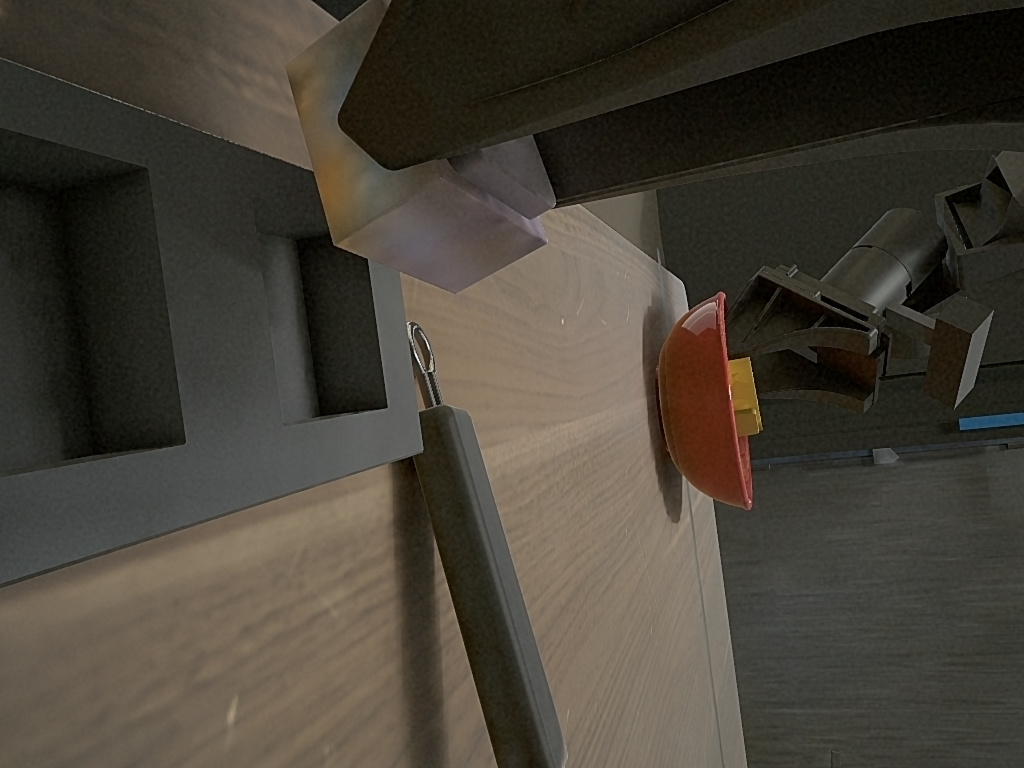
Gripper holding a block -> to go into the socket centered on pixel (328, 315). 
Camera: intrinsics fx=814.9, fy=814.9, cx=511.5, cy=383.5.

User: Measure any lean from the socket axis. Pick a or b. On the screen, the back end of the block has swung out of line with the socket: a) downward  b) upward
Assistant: b
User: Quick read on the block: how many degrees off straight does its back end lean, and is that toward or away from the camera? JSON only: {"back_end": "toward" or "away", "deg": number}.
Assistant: {"back_end": "toward", "deg": 2.8}
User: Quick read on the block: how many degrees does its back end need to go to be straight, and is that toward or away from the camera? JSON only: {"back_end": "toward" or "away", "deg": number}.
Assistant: {"back_end": "away", "deg": 2.8}
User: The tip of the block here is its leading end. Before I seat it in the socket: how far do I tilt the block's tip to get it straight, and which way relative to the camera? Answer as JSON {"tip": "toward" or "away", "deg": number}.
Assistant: {"tip": "toward", "deg": 2.8}
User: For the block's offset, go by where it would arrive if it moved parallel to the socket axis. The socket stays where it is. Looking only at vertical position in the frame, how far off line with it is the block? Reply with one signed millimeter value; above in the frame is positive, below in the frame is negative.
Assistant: +18 mm
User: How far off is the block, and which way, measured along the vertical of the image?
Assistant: 18 mm toward the top
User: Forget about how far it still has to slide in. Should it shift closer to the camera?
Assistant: Yes
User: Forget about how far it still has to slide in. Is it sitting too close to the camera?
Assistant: No
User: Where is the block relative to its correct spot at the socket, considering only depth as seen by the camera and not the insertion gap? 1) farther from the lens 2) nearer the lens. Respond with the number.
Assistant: 1
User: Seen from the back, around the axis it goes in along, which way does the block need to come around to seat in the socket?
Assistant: Counterclockwise
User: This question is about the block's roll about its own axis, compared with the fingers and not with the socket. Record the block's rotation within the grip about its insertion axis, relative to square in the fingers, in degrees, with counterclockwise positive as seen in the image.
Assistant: -7.4°
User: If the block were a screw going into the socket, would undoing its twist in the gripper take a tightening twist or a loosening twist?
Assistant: It would take a loosening twist of 7.4 degrees.
